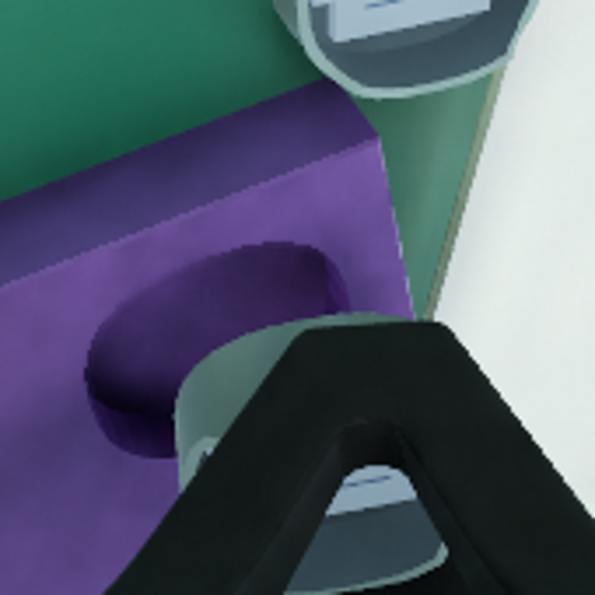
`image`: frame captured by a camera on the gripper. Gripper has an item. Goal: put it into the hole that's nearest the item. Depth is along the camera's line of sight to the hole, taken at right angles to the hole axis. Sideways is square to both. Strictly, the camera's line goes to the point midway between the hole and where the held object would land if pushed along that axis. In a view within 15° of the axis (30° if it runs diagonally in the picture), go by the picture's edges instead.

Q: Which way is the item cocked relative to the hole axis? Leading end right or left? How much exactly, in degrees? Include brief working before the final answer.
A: Leading end at x=320, y=409
10 mm back along its center line: x=334, y=487
If it were straight, that would be at x=358, y=480
The difference has a component of 25.0 px left
At about 10.65 px/mm, that's 25.0 / 10.65 = 2.3 mm
Its tail end leans asin(2.3 / 10) = 13° that way, so its leading end points right
Answer: 13° right
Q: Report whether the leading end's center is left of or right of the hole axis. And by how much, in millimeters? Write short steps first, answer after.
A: Leading end at x=320, y=409, hole at x=222, y=352
Gap along the axis ≈ 15.1 mm
Pushed straight in, it lands at x=268, y=315
Its miss has a component of 57.5 px right
Scale that way ≈ 9.42 px/mm
Offset = 57.5 / 9.42 = 6.1 mm
Answer: 6.1 mm right
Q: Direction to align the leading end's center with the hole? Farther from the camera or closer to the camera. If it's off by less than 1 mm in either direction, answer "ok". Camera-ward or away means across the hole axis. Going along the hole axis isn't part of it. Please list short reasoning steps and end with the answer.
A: Leading end at x=320, y=409, hole at x=222, y=352
Gap along the axis ≈ 15.1 mm
Pushed straight in, it lands at x=268, y=315
Its miss has a component of 9.6 px closer to the camera
Scale that way ≈ 6.86 px/mm
Offset = 9.6 / 6.86 = 1.4 mm
Answer: farther
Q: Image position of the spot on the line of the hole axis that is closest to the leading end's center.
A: x=271, y=449
